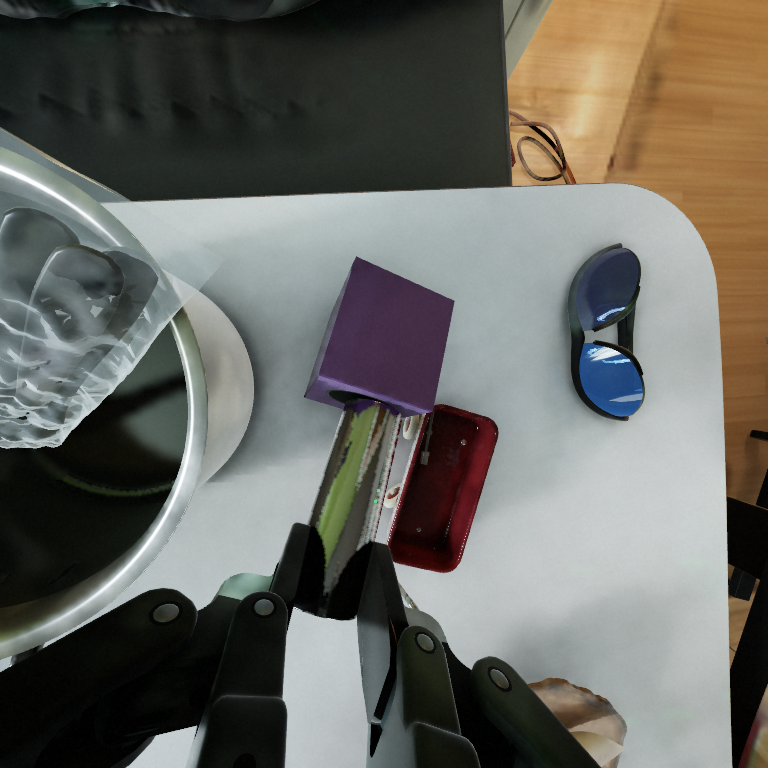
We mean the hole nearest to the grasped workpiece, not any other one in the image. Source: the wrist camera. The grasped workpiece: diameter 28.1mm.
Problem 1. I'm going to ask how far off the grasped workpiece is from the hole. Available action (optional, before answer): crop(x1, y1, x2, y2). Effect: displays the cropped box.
crop(220, 340, 610, 730)
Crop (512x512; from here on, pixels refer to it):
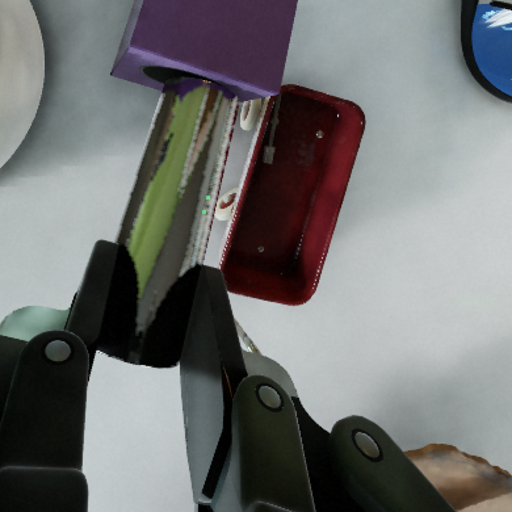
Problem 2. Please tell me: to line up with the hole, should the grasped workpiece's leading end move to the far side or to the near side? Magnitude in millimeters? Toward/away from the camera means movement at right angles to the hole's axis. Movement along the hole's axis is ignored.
Hard to tell from this view: probably between 5.0 mm to the near side and 5.0 mm to the far side. A closer look or another angle would help.
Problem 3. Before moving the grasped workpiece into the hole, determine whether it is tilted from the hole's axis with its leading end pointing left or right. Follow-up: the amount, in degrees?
1.3° right
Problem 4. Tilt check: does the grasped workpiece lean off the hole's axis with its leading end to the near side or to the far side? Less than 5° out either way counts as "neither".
far side
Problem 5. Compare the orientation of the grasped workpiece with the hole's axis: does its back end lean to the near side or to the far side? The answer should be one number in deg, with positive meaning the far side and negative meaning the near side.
-9.7
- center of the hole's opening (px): (184, 81)
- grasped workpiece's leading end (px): (201, 94)
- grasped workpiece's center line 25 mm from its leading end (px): (183, 161)
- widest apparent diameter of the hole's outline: 87 px
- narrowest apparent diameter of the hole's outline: 18 px
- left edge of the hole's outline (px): (142, 70)
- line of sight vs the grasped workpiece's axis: 69.8°
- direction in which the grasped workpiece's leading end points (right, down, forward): [0.24, -0.87, 0.43]
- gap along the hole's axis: 3.5 mm
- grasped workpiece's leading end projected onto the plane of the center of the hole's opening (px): (204, 84)
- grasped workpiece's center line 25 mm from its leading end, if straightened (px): (184, 163)
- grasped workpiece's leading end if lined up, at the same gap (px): (182, 90)
